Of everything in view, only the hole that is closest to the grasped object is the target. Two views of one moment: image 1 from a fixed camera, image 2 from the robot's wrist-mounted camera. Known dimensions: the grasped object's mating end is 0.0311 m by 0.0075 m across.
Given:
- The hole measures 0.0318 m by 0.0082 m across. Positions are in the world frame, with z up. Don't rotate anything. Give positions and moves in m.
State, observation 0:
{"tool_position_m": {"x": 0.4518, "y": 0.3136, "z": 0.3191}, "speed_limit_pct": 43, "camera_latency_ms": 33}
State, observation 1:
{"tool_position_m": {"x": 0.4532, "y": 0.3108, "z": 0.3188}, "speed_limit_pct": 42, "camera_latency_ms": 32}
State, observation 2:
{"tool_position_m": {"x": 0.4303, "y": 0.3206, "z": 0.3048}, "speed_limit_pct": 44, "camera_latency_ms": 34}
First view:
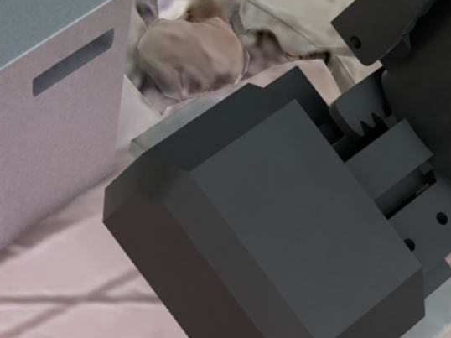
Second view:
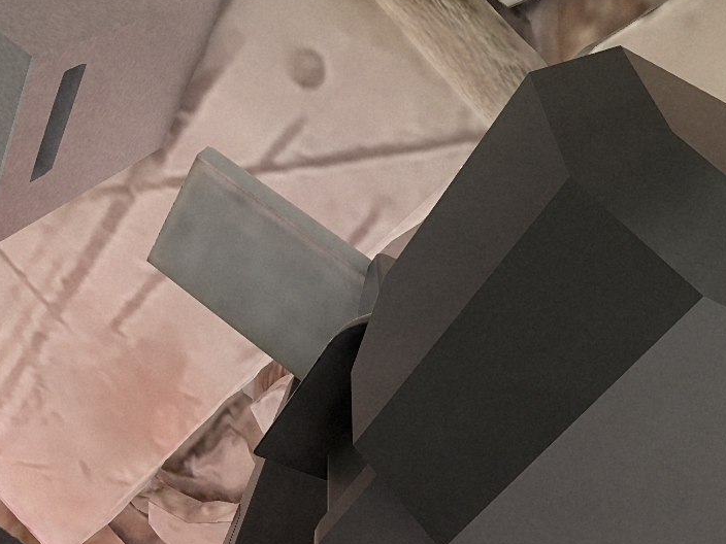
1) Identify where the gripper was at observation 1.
{"x": 0.4532, "y": 0.3108, "z": 0.3188}

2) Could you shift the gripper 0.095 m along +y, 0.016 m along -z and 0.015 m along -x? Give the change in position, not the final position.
{"x": -0.0150, "y": 0.0950, "z": -0.0160}

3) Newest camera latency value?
34 ms
